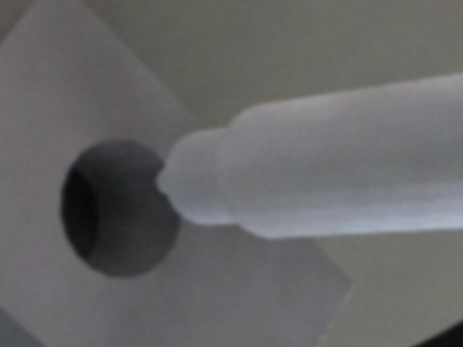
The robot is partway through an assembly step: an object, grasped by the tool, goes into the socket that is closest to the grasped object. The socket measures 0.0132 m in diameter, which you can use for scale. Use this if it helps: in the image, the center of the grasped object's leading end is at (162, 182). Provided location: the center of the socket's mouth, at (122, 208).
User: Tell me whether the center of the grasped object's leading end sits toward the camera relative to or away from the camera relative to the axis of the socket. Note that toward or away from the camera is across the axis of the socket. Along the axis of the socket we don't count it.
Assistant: away
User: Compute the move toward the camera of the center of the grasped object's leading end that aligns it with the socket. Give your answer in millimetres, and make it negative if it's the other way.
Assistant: 3.7
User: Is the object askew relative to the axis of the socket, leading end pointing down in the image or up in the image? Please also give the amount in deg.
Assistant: up, 1 degree
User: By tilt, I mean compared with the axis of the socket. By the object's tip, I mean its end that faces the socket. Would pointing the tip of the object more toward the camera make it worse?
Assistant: No
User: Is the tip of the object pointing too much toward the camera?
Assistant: No
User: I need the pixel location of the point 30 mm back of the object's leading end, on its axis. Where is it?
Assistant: (355, 162)
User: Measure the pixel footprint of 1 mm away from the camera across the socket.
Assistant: 9.1
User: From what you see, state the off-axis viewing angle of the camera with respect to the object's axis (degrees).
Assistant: 32 degrees
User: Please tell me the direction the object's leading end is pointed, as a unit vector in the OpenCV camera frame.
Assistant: [-0.67, 0.05, 0.75]
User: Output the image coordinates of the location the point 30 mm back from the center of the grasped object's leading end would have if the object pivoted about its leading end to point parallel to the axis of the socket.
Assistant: (365, 153)
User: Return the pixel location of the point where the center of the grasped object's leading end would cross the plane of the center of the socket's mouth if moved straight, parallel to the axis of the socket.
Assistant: (152, 183)
